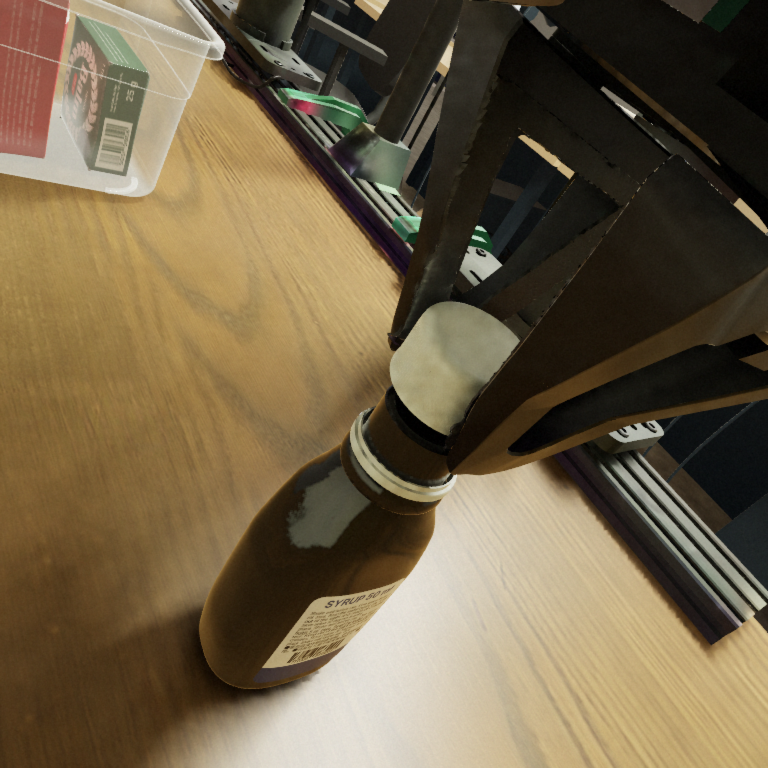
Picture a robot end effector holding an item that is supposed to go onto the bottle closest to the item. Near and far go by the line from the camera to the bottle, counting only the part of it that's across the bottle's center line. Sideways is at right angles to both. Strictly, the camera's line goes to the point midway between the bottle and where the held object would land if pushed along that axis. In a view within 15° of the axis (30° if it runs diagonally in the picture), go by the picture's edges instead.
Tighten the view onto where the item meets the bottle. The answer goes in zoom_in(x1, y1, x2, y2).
zoom_in(340, 310, 550, 520)
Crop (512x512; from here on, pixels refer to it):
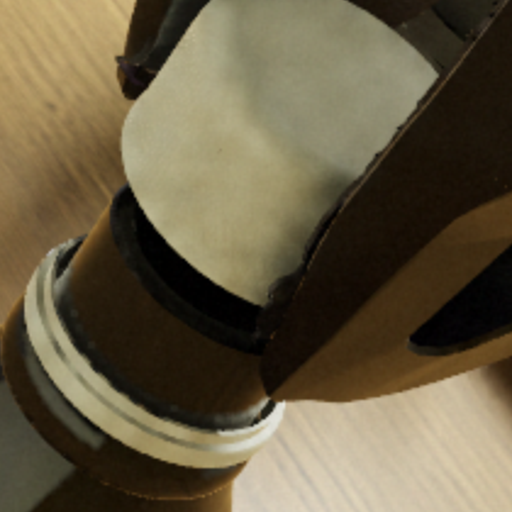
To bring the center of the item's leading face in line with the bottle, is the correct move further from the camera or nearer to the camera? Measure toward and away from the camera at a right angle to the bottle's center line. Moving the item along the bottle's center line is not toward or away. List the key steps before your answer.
Lower end at (257, 195), bottle at (222, 258)
Gap along the axis ≈ 6.4 mm
Pushed straight on, it lands at (223, 241)
Its miss has a component of 14.1 px further from the camera
Scale that way ≈ 5.31 px/mm
Offset = 14.1 / 5.31 = 2.7 mm
=> Nearer
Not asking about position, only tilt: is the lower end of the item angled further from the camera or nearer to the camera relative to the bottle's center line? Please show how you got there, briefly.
If it were straight, the item would be seen about 61° from end-on
It's seen about 54° from end-on
Its top leans 61 - 54 = 7° nearer to the camera, so its lower end points further from the camera
=> Further
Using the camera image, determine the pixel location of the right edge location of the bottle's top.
(324, 333)
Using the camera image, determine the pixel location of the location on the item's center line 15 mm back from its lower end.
(339, 89)
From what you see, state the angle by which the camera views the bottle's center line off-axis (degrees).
58°
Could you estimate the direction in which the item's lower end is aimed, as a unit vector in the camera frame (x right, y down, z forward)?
[-0.43, 0.65, 0.63]
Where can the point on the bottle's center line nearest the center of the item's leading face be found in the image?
(257, 211)
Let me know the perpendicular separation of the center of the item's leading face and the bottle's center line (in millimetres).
2.8 mm
